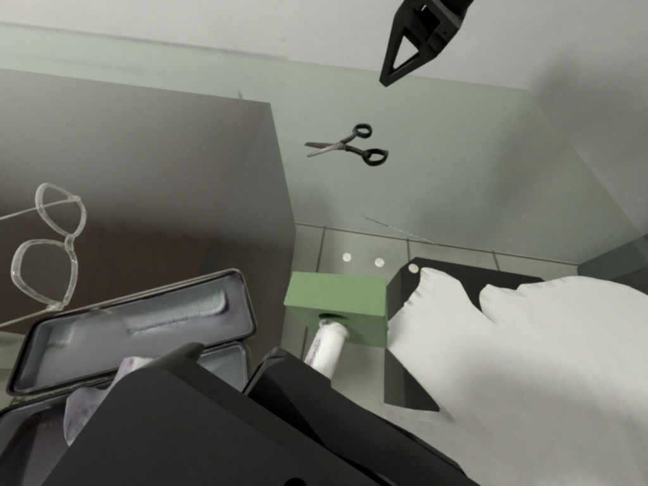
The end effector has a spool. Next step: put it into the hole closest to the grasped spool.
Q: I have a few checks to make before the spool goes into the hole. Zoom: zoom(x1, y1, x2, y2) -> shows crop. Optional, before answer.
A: zoom(290, 280, 400, 390)
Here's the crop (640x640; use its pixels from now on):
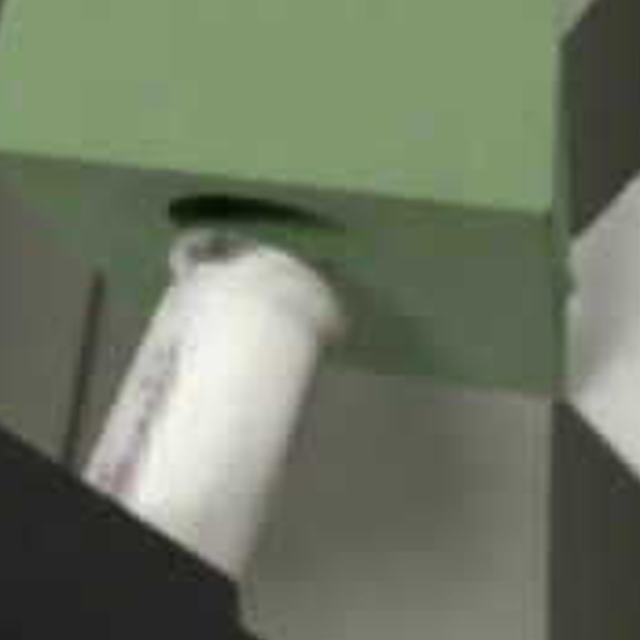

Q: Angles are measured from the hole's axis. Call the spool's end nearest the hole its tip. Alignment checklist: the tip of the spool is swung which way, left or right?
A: right

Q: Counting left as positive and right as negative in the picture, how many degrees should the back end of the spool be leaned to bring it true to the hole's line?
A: -12°

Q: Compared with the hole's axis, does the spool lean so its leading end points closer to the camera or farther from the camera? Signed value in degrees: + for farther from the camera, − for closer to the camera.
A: 3

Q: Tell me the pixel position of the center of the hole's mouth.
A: (264, 229)

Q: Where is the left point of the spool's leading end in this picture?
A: (179, 236)

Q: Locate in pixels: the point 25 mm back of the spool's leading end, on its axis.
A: (177, 498)

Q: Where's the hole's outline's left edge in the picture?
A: (166, 210)

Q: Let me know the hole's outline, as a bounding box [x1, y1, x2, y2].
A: [166, 194, 365, 260]

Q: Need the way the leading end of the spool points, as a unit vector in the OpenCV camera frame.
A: [0.40, -0.73, 0.55]

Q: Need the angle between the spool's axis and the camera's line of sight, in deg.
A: 74°

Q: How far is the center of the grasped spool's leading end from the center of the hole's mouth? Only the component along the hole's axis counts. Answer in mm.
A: 4.7 mm

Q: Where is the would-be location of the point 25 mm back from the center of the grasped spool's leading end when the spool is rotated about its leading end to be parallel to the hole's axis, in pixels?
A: (227, 518)

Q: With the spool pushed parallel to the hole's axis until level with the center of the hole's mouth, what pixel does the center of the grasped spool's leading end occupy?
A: (271, 233)
